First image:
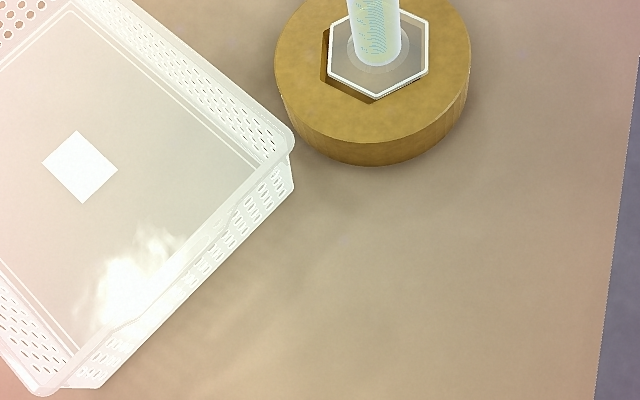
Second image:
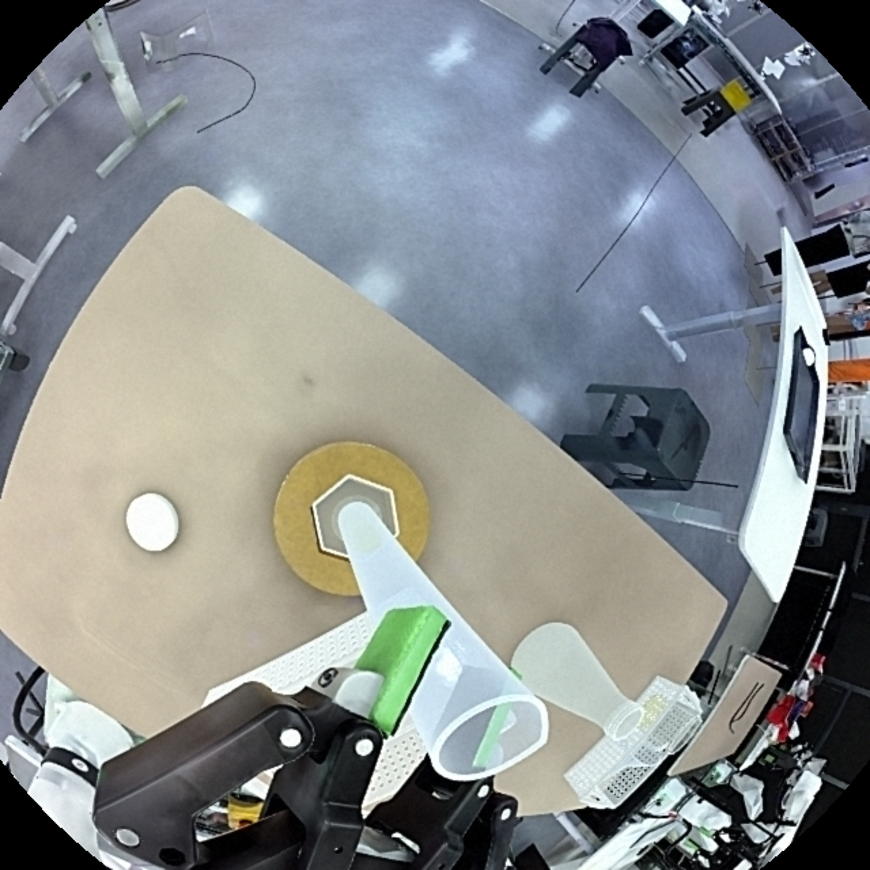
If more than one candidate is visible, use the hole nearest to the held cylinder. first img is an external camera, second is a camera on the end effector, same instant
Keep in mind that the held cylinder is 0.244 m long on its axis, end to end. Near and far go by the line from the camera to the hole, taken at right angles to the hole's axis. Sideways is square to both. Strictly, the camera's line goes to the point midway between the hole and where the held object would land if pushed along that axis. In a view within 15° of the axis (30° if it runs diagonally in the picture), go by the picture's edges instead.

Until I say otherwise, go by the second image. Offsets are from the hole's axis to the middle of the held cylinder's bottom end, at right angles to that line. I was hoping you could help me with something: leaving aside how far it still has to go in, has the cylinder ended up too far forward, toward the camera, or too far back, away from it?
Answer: forward
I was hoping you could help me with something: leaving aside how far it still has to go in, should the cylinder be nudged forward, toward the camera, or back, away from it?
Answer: back
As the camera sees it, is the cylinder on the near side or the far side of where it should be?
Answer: the near side
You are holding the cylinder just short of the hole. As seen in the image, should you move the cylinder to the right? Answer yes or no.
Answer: No
